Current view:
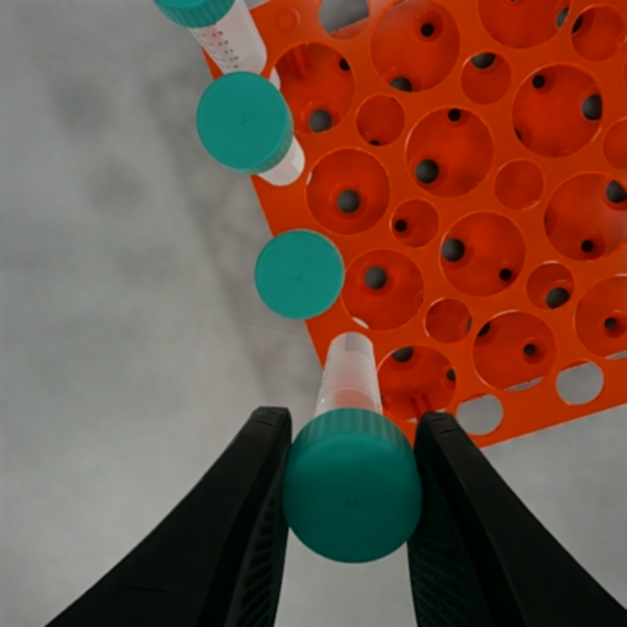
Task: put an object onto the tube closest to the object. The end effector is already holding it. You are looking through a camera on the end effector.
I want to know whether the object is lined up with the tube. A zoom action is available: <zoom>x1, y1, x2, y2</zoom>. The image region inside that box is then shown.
<zoom>210, 260, 540, 590</zoom>
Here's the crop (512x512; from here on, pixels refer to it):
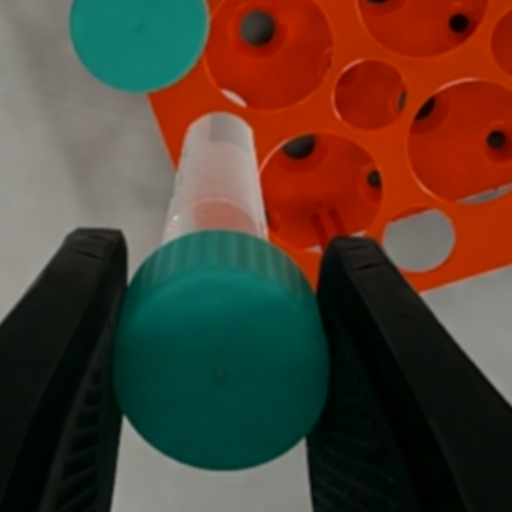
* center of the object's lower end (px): [219, 323]
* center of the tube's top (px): [215, 244]
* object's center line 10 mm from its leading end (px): [219, 371]
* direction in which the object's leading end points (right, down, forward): [0.08, -0.16, 0.98]
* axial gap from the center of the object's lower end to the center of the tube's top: 0.0381 m
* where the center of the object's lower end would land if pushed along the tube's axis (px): [220, 210]
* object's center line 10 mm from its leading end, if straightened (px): [219, 371]
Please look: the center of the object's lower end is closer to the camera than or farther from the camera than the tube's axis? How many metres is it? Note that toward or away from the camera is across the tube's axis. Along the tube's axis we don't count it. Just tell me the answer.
closer, 0.0057 m
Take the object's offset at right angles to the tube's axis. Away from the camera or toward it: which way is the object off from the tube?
toward
